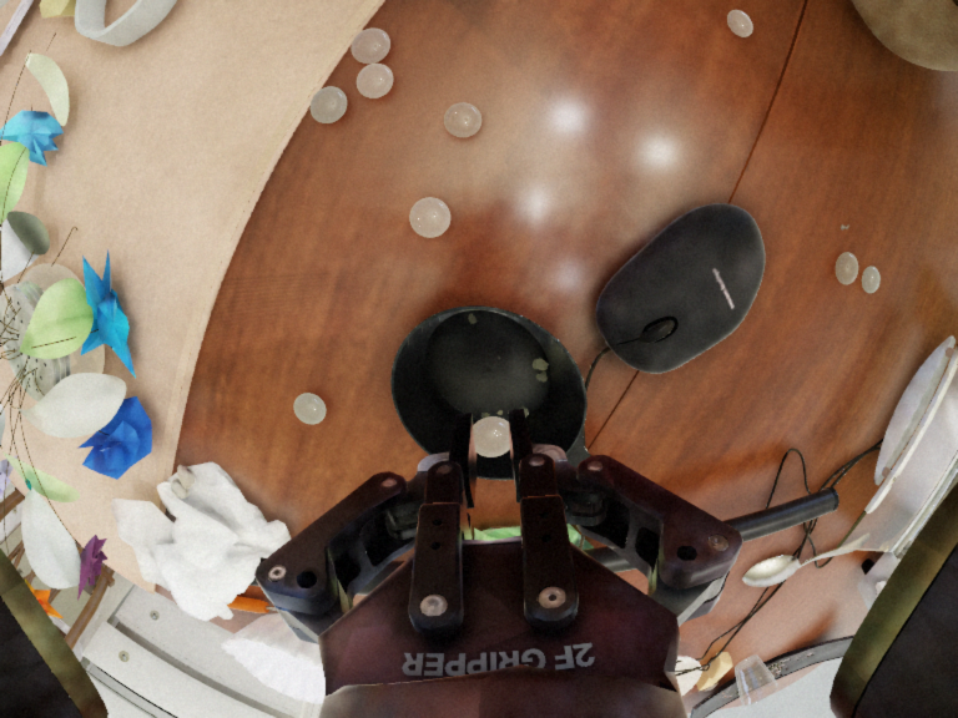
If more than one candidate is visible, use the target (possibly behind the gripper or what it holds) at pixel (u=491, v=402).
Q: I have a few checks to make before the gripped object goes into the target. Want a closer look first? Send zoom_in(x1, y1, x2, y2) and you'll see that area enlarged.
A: zoom_in(300, 210, 650, 560)
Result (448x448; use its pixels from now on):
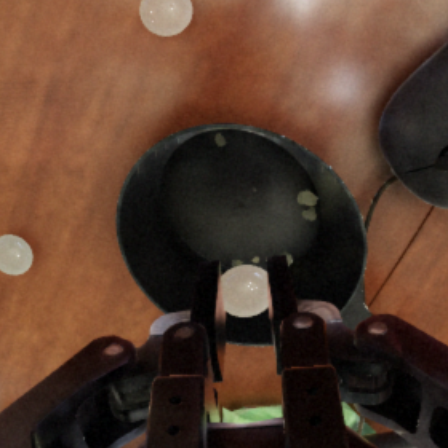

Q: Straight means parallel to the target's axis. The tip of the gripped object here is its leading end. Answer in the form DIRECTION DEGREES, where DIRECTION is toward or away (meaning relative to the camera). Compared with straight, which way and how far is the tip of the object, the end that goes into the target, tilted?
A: toward 6

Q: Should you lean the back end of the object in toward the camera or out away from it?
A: toward

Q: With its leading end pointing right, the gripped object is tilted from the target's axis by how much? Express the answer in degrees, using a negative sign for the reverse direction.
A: 0

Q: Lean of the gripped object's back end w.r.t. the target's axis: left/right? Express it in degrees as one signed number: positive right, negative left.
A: 0

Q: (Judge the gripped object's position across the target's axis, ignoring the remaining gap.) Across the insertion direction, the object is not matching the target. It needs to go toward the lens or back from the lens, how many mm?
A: Toward the lens, 10.0 mm.

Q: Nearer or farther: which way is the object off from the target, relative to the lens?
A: Farther

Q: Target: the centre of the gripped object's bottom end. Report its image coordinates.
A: (245, 283)

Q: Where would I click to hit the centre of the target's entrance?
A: (244, 247)

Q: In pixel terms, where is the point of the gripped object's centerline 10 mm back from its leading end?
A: (246, 302)

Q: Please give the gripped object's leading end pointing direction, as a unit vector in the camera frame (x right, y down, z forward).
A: [-0.01, -0.45, 0.89]

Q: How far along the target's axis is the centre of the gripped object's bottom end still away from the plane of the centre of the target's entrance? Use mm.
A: 8.2 mm

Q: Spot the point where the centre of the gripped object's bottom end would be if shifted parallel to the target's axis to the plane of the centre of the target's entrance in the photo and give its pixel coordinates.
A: (244, 272)

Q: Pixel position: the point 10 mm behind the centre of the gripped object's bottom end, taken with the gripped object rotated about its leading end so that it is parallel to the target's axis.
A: (245, 299)

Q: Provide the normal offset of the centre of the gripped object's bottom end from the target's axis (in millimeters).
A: 10.0 mm
